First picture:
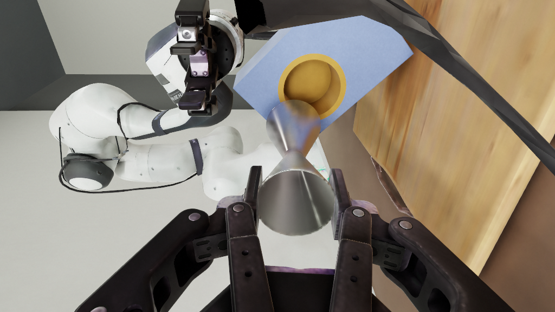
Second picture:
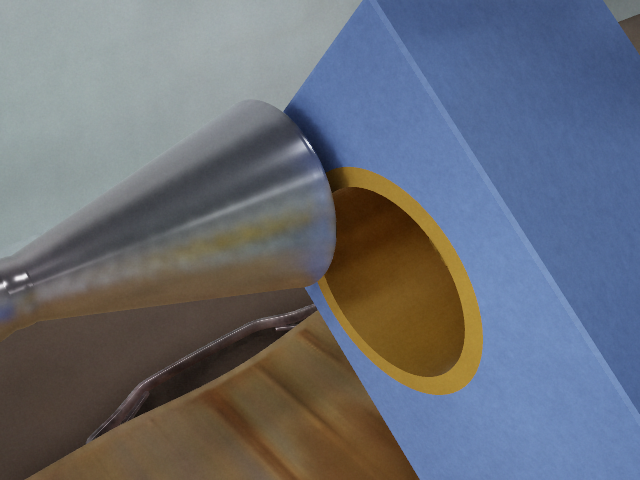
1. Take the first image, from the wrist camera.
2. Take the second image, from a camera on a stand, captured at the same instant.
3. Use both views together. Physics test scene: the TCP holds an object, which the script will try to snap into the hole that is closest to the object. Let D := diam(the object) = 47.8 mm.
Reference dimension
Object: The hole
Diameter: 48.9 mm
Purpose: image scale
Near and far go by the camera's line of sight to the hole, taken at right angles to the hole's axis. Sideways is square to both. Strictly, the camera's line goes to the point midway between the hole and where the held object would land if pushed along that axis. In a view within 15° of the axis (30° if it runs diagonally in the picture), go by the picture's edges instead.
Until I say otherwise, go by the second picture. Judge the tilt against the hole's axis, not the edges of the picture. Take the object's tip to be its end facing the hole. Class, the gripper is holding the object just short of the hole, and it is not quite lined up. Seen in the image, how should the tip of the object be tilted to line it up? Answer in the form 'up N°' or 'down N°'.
up 4°

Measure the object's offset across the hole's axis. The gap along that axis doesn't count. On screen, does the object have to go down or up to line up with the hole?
Down

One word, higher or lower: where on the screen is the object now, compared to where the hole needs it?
higher

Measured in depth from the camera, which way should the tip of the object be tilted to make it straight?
Toward the camera

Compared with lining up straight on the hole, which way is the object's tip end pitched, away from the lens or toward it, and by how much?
Away from the lens, 5°

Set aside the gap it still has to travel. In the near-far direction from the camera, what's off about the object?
It's too far from the camera.

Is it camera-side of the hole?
No.

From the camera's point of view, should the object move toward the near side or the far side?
Toward the near side.
